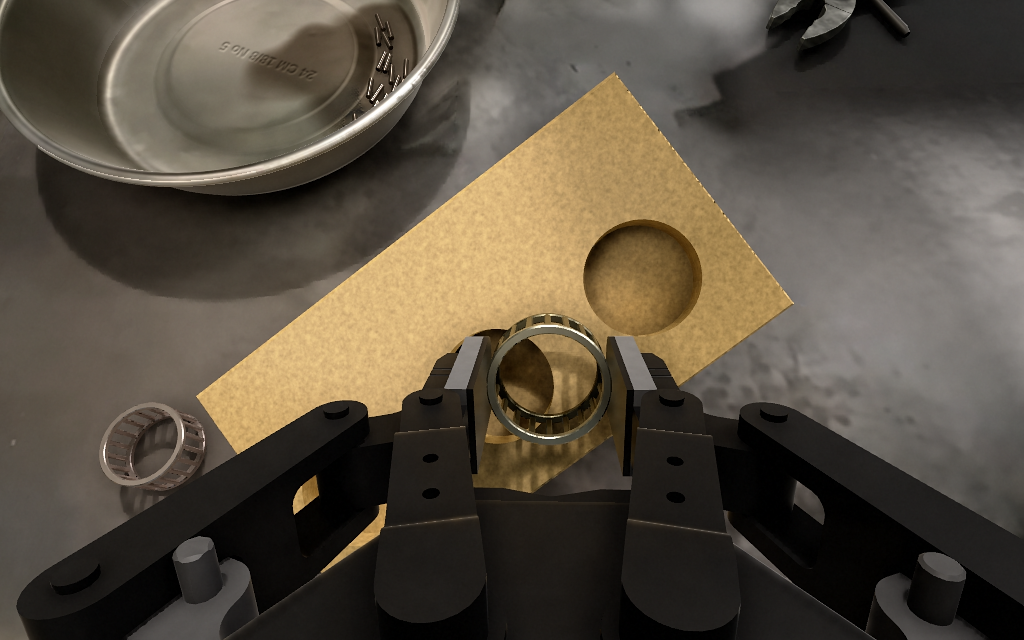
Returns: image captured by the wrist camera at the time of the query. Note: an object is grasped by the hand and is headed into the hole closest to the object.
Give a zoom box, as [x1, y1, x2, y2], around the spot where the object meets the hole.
[370, 180, 750, 560]
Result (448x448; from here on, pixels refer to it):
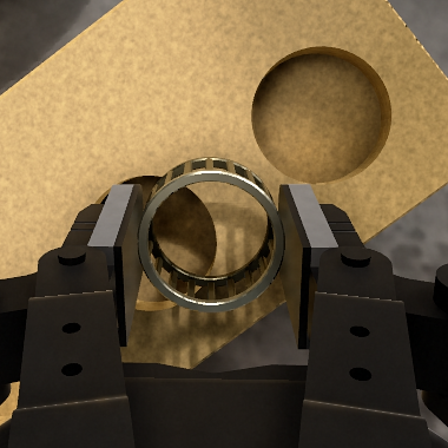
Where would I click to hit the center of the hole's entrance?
(148, 243)
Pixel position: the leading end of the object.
(209, 221)
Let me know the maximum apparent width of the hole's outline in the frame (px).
136 px
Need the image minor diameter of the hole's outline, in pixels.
133 px
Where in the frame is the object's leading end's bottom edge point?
(209, 284)
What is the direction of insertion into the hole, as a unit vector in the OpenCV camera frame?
[0.08, 0.00, 1.00]
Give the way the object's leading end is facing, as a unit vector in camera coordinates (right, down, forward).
[0.06, -0.19, 0.98]
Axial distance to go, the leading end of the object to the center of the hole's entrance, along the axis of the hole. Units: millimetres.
Can't tell exactly from nearly end-on: probably 0 to 11 mm. A look from the side would help.
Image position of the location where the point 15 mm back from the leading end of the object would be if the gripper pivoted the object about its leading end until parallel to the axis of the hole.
(209, 227)
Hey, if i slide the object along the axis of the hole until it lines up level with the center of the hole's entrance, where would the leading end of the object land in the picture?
(210, 220)
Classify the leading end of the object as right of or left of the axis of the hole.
right
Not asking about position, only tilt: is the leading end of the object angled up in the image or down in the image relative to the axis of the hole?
up
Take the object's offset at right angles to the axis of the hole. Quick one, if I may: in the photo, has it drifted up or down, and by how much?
Up, 6.0 mm
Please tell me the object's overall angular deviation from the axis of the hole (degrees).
10.9°
